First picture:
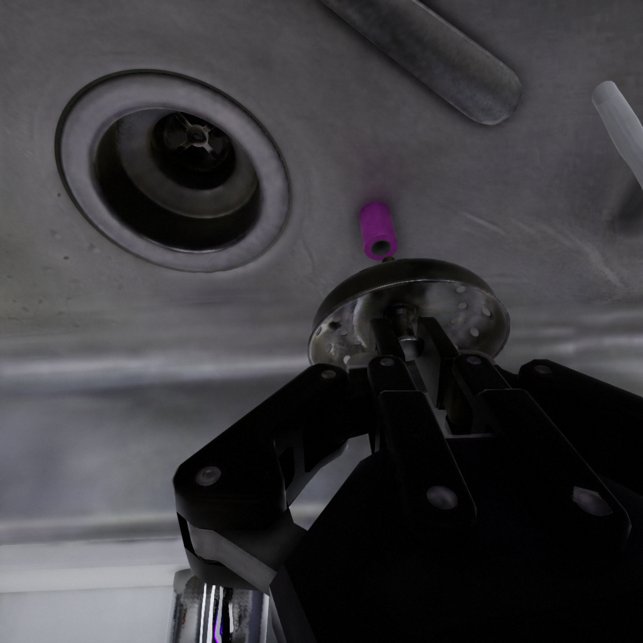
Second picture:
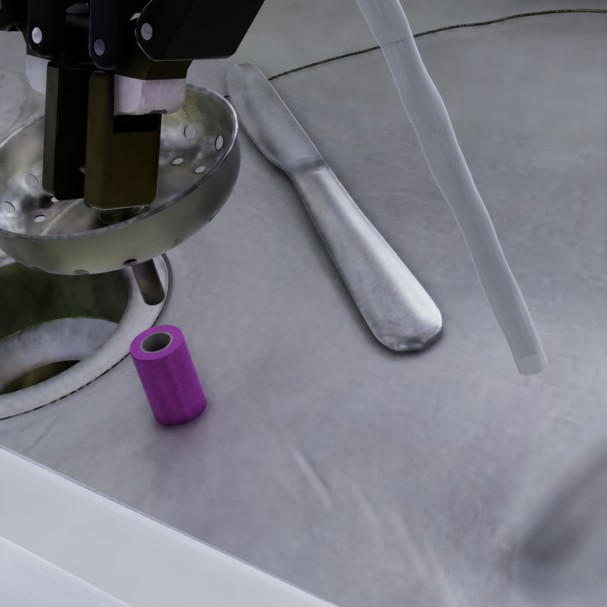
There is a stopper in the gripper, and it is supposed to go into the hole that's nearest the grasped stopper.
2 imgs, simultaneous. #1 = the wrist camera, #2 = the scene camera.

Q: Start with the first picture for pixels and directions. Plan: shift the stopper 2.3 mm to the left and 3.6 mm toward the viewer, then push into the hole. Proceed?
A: Not yet. That move goes the wrong way. Move the stopper 2.3 mm to the left and 3.6 mm away from the viewer. Then guide it straight in.
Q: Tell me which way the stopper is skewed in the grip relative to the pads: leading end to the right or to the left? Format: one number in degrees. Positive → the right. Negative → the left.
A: -2
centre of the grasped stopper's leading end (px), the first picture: (388, 260)
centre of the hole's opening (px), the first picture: (381, 248)
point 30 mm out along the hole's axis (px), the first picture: (389, 291)
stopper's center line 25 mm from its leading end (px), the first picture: (396, 299)
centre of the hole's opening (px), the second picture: (156, 342)
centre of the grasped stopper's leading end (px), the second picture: (155, 300)
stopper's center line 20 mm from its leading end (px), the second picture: (136, 246)
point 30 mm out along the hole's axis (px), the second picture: (127, 262)
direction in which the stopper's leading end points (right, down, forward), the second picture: [0.24, 0.78, 0.57]
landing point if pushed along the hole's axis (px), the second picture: (168, 335)
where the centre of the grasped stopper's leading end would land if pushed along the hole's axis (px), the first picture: (384, 241)
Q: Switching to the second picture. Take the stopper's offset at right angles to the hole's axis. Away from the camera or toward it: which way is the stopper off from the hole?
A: away
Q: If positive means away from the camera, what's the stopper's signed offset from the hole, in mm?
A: +1.1 mm
